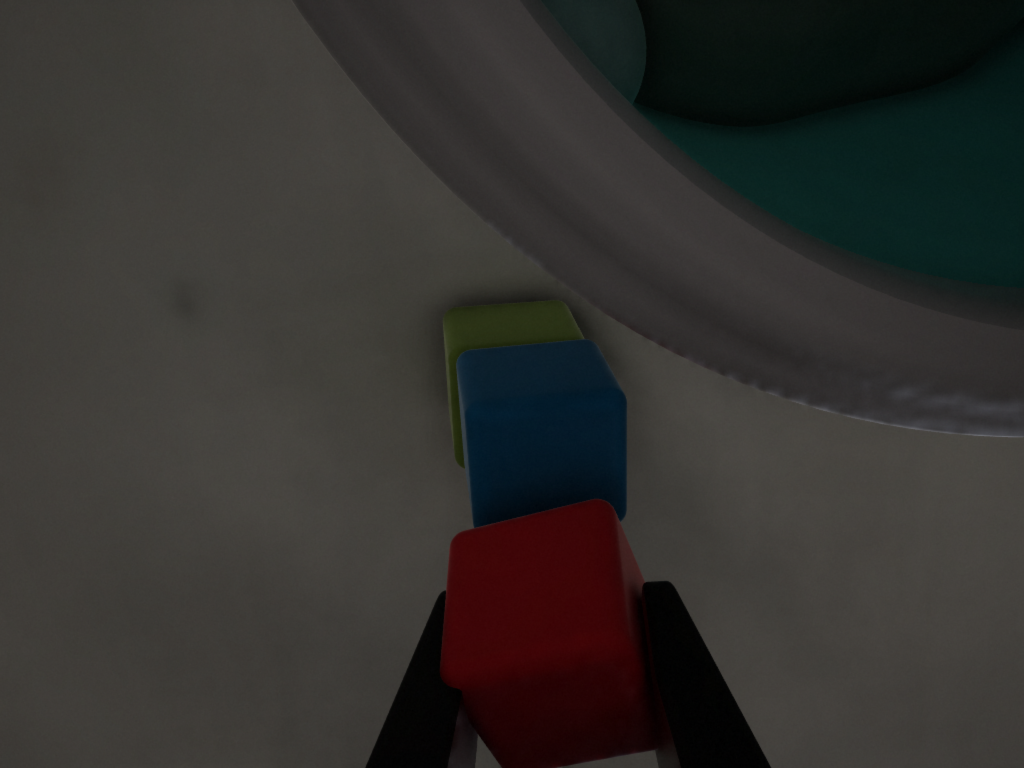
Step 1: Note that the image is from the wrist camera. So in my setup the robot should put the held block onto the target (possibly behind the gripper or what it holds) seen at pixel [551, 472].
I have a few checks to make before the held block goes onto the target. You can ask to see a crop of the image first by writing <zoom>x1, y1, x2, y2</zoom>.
<zoom>220, 198, 790, 768</zoom>
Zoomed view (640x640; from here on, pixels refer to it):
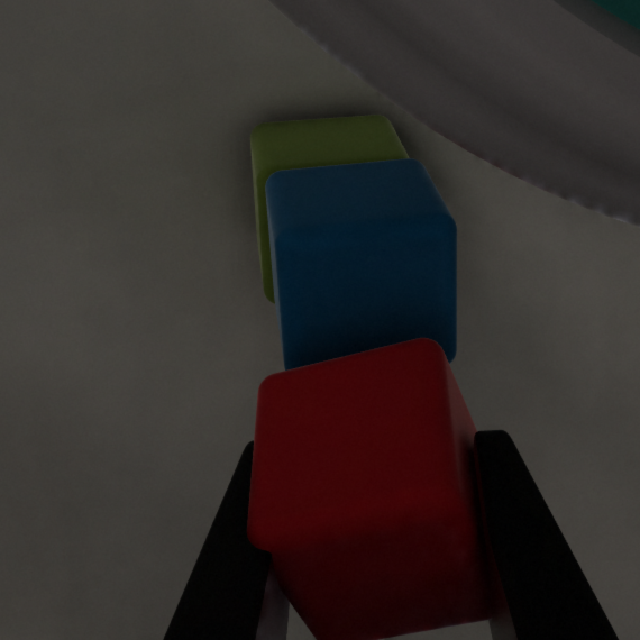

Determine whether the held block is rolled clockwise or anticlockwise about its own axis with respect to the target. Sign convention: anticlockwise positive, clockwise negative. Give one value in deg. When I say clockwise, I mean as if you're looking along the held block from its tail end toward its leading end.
+18

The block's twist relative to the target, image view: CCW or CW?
CCW

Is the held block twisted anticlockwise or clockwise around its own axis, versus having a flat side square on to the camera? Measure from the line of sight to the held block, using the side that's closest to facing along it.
anticlockwise

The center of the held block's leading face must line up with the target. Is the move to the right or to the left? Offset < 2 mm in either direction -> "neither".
right

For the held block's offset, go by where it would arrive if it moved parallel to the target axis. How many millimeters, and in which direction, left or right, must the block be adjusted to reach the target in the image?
3.6 mm, right

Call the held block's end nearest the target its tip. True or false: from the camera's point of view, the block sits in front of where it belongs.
False

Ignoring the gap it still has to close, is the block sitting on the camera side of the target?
No

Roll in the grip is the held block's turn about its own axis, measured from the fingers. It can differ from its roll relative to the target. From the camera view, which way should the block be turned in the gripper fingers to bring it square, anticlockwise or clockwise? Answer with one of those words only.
clockwise

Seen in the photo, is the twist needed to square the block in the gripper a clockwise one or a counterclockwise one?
It's a clockwise twist.

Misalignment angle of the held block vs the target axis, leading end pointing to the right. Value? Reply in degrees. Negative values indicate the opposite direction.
+10

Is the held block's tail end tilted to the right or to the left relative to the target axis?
left

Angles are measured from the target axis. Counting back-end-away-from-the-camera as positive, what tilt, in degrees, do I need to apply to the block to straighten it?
-12 degrees

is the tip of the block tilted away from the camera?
no
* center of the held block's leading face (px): (375, 411)
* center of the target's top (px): (371, 308)
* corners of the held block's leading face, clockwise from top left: (255, 370), (435, 326), (486, 448), (323, 484)
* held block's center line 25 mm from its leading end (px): (381, 578)
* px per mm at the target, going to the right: 6.9
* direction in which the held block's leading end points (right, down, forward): [0.01, -0.62, 0.78]
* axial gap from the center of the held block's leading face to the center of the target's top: 14.0 mm
